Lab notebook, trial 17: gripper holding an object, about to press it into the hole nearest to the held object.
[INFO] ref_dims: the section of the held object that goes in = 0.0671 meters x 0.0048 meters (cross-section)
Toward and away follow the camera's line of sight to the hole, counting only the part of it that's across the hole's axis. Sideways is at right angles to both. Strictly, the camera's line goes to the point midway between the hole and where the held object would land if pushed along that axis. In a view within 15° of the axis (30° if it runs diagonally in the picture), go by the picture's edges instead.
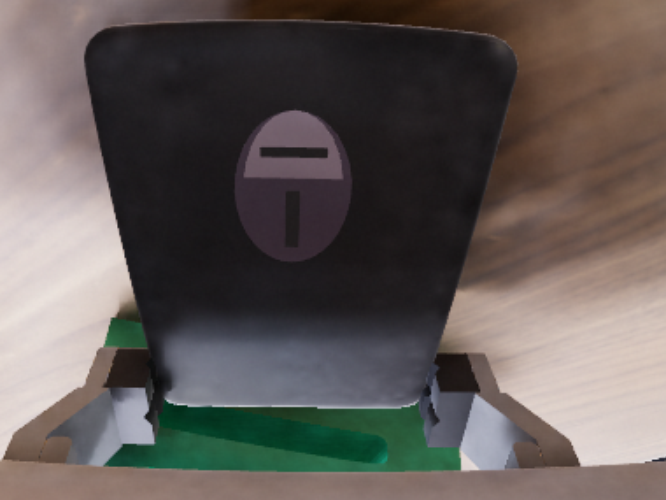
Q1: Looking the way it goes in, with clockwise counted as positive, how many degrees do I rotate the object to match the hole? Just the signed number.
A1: +3
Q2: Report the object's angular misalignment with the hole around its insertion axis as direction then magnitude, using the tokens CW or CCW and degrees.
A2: CCW 3
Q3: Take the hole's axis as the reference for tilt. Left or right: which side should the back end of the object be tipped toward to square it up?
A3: Right
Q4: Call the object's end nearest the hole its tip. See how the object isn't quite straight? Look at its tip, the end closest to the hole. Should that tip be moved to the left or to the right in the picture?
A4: Left
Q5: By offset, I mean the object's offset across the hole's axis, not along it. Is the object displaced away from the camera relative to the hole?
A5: No
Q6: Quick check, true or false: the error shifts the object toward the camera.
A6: True
